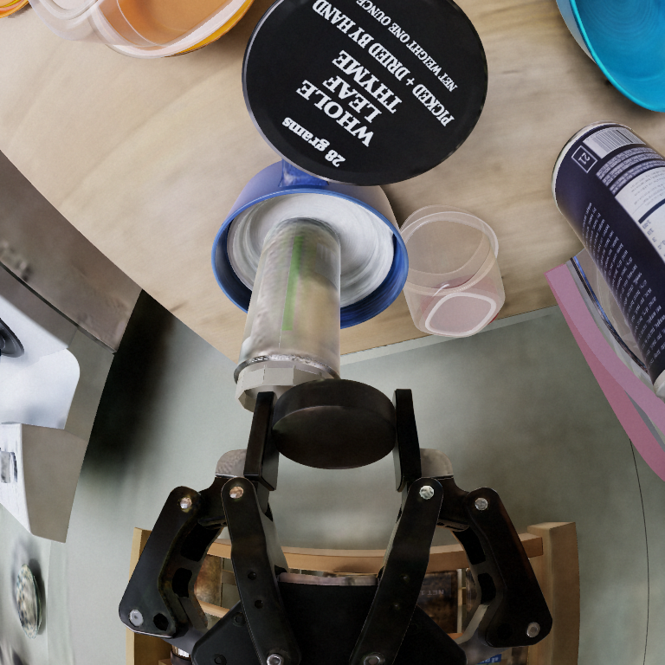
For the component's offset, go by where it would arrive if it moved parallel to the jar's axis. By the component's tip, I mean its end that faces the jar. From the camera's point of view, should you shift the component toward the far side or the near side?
The far side
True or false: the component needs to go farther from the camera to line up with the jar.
True
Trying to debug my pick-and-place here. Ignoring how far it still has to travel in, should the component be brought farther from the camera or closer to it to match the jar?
Farther
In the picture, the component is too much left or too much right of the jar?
Too much right
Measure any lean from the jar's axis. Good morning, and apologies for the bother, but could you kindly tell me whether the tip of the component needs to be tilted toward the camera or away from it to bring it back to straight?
Toward
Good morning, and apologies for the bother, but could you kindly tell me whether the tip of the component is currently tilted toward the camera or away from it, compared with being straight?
Away
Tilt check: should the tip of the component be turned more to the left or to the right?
left
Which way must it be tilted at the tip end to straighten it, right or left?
left
